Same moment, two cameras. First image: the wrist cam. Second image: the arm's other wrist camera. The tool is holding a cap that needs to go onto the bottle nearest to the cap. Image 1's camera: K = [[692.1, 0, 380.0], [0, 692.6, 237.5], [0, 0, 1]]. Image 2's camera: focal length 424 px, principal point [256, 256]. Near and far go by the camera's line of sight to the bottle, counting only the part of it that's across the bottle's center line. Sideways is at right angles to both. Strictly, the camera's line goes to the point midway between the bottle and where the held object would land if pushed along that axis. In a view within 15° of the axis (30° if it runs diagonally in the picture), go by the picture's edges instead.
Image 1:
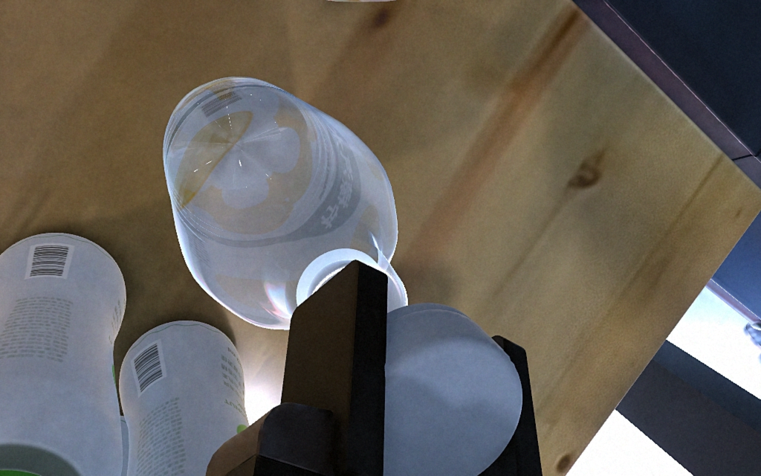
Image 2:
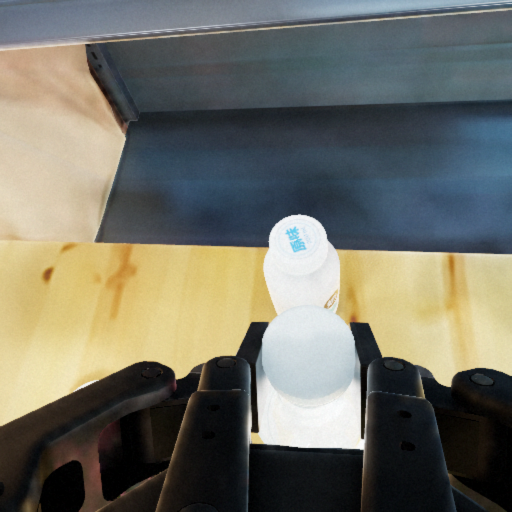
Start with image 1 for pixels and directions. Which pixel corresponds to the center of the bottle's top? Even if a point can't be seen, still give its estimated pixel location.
[356, 312]
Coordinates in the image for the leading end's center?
[414, 377]
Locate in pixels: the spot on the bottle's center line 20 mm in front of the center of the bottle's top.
[386, 353]
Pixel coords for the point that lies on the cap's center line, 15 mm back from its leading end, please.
[447, 420]
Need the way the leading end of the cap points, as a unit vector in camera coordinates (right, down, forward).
[-0.33, -0.29, 0.90]
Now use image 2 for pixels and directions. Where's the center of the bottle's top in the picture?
[306, 378]
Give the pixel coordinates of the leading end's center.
[309, 360]
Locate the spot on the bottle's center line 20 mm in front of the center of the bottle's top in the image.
[304, 368]
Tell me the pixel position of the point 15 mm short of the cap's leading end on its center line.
[307, 348]
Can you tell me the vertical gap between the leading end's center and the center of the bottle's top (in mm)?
29 mm
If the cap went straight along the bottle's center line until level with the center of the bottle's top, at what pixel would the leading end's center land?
[312, 376]
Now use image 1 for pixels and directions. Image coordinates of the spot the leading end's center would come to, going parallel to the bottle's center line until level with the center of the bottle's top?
[365, 313]
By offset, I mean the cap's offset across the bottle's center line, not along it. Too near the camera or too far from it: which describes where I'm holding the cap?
Too far from it.
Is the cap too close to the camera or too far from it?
Too far
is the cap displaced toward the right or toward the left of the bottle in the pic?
toward the right
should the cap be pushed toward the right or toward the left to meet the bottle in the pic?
toward the left
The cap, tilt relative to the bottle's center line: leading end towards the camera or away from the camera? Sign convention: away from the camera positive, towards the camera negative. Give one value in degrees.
1
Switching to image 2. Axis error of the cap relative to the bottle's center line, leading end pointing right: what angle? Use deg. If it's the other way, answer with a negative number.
0
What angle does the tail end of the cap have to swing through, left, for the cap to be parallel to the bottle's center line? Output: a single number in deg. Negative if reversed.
0
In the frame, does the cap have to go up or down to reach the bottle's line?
It has to go down in the frame.
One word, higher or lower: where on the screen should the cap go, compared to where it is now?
lower
